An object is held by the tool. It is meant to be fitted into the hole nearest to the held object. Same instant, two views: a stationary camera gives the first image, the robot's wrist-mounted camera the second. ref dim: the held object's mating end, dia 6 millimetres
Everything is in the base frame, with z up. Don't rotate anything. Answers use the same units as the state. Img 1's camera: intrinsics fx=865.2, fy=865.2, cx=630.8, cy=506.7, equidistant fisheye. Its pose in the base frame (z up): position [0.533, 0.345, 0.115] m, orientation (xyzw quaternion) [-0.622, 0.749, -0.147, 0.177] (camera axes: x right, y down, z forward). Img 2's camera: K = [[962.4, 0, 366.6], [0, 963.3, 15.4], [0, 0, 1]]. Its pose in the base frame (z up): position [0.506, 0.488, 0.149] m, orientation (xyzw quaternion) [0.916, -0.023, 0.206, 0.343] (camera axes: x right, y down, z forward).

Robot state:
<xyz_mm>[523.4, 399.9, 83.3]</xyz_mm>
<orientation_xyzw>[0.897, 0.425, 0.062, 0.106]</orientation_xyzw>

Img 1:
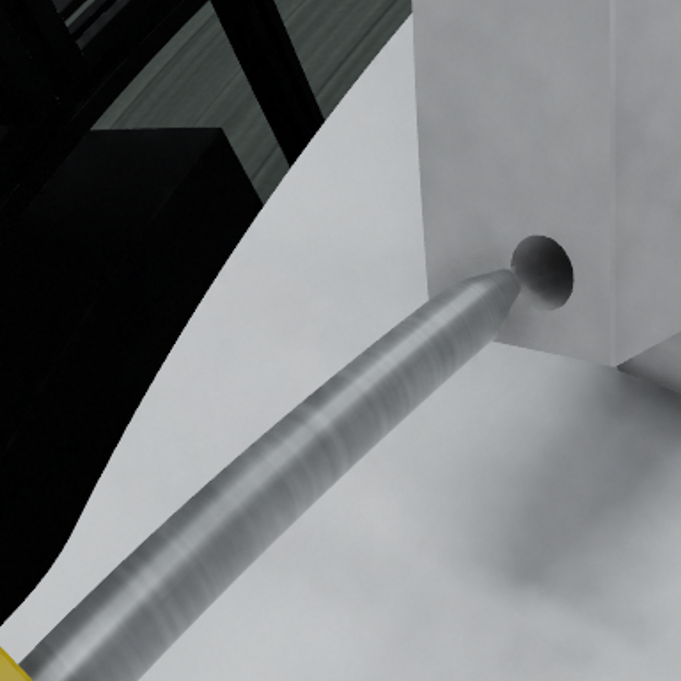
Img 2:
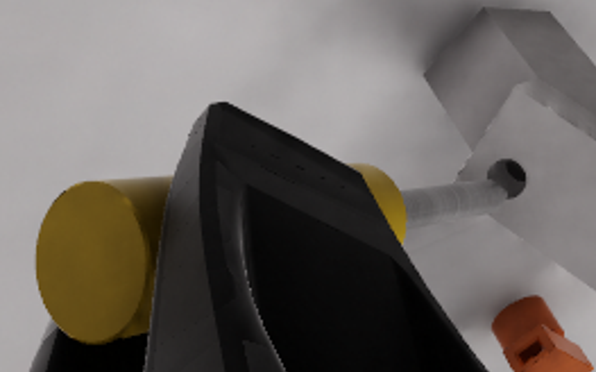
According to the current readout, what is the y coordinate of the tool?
399.9 mm
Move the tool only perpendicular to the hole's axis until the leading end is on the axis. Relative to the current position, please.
[0.4, 1.4, -1.2]
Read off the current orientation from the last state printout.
[0.897, 0.425, 0.062, 0.106]
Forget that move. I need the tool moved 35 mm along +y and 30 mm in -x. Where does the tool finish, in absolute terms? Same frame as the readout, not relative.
[493.4, 434.9, 83.3]
